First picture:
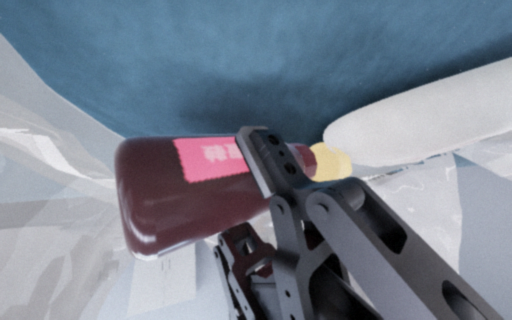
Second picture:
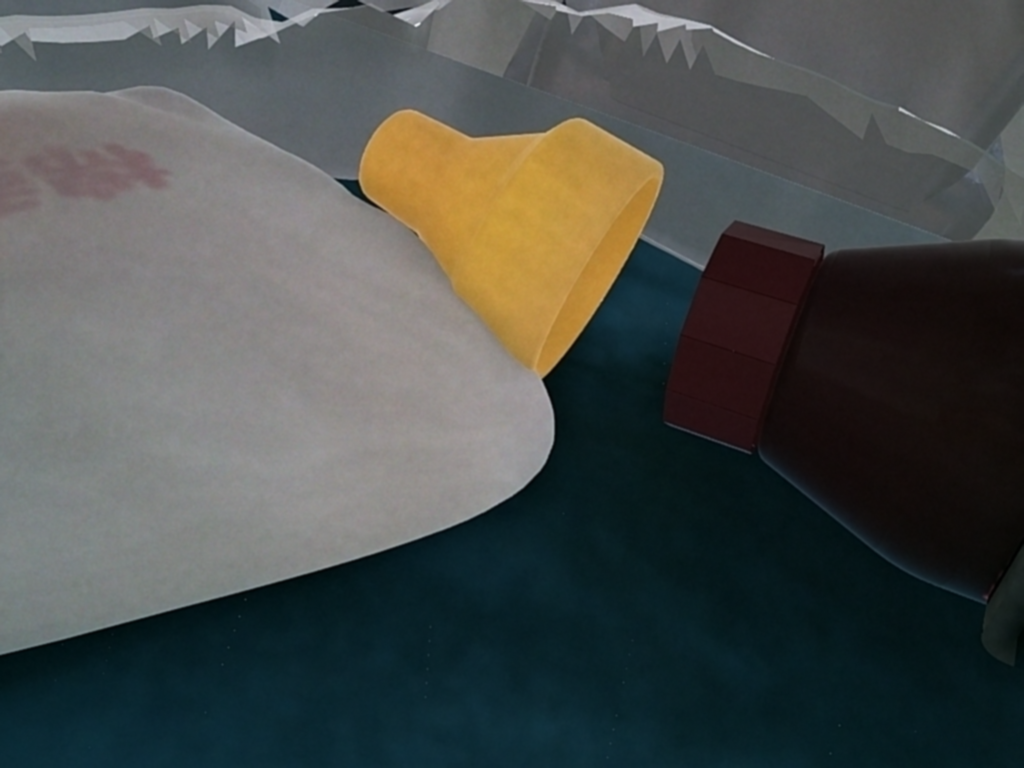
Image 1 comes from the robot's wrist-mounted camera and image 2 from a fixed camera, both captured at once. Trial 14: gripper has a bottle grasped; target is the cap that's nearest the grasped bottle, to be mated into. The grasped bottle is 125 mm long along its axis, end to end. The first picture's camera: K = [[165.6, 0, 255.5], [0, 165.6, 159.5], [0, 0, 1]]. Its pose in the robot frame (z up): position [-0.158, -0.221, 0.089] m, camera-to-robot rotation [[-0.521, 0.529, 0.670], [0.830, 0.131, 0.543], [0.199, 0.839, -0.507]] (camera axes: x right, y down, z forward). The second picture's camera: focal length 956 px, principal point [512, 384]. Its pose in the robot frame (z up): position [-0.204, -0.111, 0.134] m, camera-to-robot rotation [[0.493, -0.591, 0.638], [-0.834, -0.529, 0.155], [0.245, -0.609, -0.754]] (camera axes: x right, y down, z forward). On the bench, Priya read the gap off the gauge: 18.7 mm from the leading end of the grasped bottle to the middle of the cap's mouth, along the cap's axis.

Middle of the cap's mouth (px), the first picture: [318, 165]
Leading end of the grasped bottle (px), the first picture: [298, 163]
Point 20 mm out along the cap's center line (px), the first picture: [304, 162]
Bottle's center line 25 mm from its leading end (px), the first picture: [279, 167]
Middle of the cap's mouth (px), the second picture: [598, 278]
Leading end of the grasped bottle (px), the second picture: [701, 325]
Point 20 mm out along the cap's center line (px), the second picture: [700, 340]
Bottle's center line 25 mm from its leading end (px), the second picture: [846, 371]
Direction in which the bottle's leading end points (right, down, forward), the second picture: [-0.90, -0.32, 0.31]
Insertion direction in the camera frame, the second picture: [-0.83, -0.53, 0.16]
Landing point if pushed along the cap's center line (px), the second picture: [609, 270]
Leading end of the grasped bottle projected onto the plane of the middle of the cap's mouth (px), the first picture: [312, 165]
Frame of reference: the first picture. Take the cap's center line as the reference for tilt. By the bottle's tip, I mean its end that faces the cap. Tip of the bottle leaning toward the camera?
No
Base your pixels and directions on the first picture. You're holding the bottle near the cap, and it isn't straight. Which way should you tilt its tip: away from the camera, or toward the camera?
toward
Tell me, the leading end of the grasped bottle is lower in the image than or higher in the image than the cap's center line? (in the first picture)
Lower
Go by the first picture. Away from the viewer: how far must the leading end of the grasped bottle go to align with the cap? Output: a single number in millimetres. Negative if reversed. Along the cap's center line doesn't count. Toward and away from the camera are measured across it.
-7.2
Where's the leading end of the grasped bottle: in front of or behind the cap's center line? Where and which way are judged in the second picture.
Behind
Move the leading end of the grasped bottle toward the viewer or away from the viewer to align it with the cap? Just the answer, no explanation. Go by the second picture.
Toward
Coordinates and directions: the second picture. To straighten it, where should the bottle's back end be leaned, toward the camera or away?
It should be leaned away from the camera.
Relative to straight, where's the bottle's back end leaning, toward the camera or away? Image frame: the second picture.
It's leaning toward the camera.
